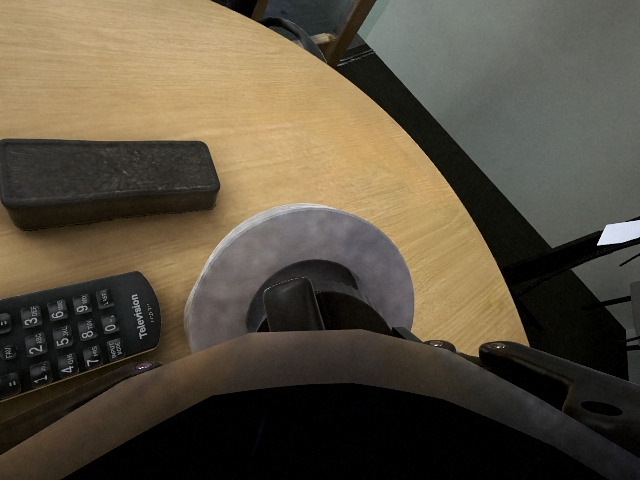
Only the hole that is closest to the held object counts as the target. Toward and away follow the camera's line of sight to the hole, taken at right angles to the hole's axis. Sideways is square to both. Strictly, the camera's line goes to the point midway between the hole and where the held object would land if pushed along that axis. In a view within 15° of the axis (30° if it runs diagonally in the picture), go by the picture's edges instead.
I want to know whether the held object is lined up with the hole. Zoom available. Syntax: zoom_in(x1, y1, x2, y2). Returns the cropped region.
zoom_in(200, 190, 490, 480)
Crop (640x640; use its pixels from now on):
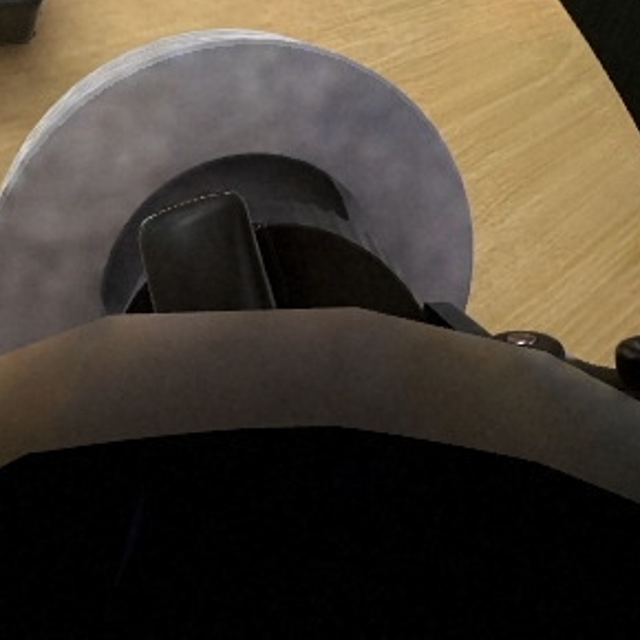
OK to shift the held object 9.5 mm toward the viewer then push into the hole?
Not yet. Swing the held object's rear end 10° to the right and 13° away from the viewer, pivoting on its leading end. Then make that move, and slide it straight in.
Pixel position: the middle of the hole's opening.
(247, 292)
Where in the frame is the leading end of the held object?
(272, 344)
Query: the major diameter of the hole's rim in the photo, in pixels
291 px
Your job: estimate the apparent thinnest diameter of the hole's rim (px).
256 px
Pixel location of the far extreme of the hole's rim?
(302, 401)
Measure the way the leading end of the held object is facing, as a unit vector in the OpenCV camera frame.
[0.00, -0.07, 1.00]
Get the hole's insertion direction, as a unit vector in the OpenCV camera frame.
[-0.25, -0.20, 0.95]
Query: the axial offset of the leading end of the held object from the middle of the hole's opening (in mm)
9.7 mm
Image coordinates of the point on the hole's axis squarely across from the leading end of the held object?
(257, 311)
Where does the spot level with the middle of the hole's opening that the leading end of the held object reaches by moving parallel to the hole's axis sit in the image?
(262, 324)
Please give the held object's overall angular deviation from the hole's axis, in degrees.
16°
